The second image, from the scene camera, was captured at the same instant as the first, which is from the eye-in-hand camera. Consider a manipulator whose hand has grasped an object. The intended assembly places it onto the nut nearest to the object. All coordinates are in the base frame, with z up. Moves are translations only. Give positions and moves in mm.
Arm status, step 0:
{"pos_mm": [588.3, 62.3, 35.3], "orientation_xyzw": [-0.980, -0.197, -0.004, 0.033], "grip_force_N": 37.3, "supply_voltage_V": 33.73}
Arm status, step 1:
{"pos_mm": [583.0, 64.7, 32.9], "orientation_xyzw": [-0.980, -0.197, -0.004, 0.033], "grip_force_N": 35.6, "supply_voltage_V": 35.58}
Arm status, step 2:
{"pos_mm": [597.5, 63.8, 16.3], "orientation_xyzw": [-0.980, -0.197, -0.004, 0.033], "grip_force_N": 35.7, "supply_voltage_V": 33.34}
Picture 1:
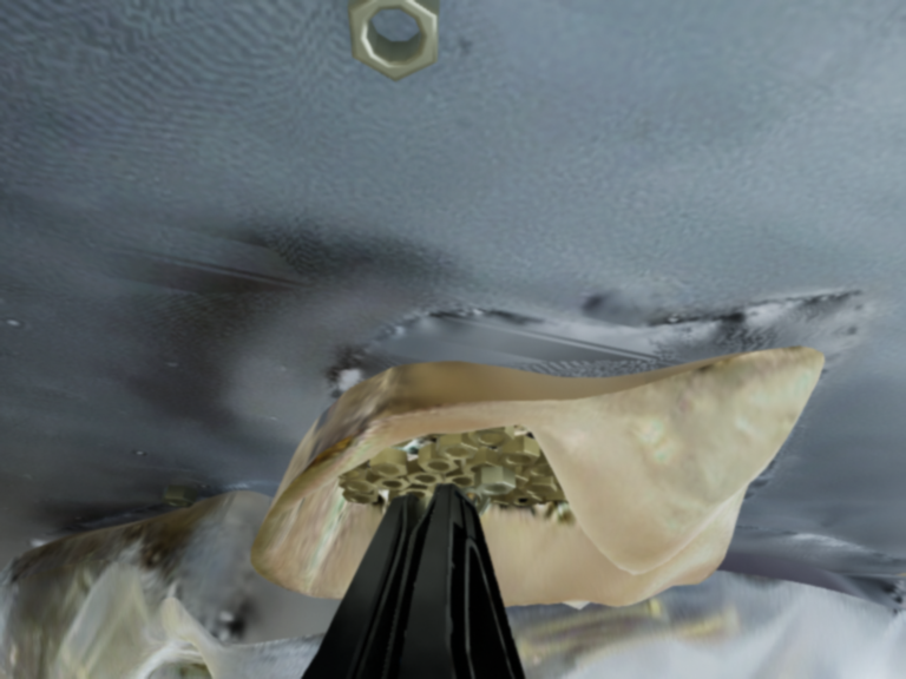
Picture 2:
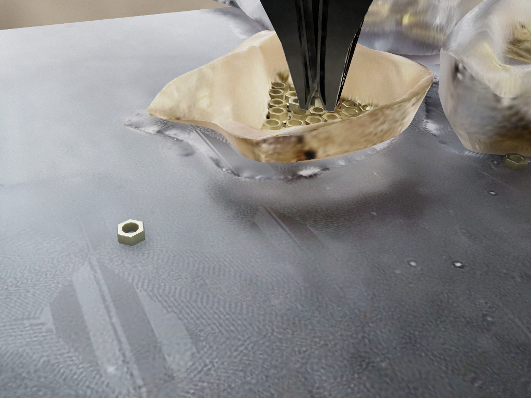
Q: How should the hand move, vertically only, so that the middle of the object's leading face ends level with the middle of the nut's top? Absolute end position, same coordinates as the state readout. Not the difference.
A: [597.5, 63.8, 8.1]

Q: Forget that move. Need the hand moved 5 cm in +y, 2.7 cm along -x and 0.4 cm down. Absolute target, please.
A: [570.5, 113.8, 12.3]

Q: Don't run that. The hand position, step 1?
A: [583.0, 64.7, 32.9]
